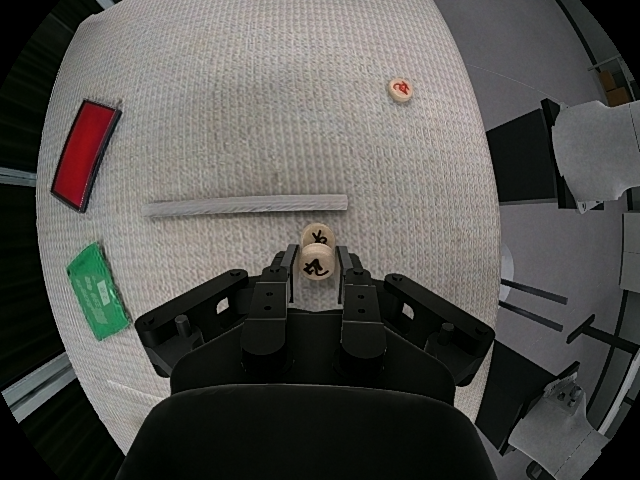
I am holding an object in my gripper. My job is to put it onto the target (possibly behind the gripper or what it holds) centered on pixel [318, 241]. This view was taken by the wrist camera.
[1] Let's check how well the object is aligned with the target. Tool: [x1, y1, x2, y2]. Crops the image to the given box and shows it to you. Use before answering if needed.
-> [260, 200, 360, 300]
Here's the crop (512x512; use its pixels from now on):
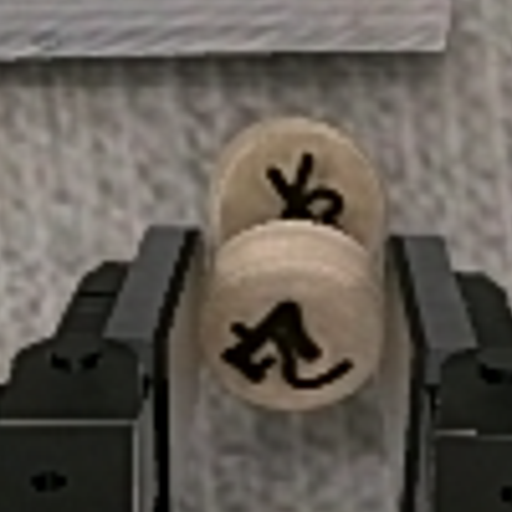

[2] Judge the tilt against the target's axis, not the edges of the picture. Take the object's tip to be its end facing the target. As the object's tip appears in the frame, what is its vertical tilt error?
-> Tip tilted up

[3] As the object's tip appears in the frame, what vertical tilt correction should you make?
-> Tip tilted down

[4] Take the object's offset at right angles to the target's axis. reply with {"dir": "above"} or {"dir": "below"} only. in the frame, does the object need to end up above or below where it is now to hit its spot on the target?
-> {"dir": "above"}

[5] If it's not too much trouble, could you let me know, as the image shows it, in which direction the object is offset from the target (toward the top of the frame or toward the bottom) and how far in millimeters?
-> Toward the bottom of the frame, 10 mm
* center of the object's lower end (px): [292, 291]
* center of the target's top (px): [301, 212]
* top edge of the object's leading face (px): [292, 215]
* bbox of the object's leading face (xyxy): [202, 215, 383, 361]
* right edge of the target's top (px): [385, 211]
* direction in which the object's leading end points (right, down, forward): [0.00, -0.53, 0.85]
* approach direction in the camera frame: [-0.08, -0.07, 0.99]
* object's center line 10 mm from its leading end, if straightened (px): [298, 302]
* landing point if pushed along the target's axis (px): [288, 282]
